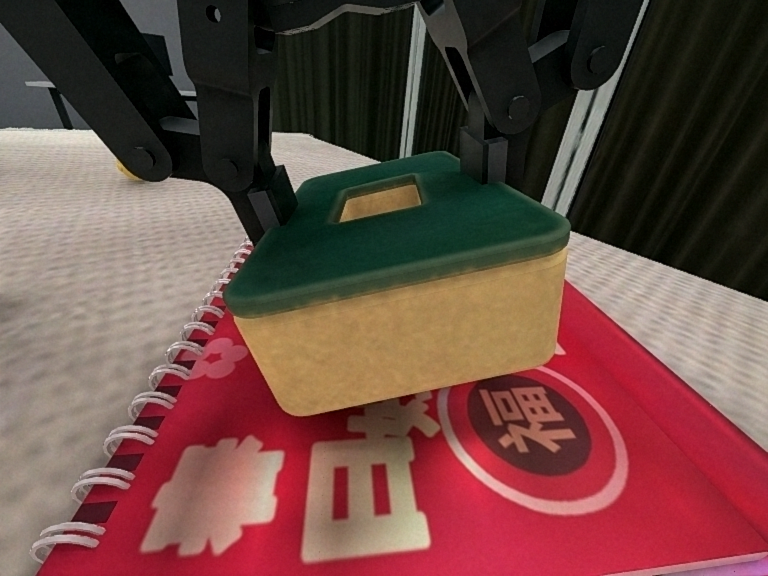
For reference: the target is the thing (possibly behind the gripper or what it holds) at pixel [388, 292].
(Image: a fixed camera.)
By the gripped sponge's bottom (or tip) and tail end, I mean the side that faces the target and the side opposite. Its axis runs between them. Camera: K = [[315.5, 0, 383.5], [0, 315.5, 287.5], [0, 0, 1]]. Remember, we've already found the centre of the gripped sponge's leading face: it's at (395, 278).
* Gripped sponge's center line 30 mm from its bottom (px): (381, 200)
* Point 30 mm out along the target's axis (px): (393, 231)
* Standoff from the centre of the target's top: 19.0 mm
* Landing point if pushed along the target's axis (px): (391, 318)

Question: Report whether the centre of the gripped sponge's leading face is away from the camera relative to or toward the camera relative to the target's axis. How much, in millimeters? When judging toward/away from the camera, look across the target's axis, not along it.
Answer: Toward, 19.8 mm

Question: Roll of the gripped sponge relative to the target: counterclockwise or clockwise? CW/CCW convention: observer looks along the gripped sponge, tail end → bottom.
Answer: Clockwise

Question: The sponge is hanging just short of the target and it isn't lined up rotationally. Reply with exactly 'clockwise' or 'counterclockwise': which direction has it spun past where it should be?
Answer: clockwise

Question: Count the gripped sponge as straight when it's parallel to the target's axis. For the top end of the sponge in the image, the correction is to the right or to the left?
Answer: right

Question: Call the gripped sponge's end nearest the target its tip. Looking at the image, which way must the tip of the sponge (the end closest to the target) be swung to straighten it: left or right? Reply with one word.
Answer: left
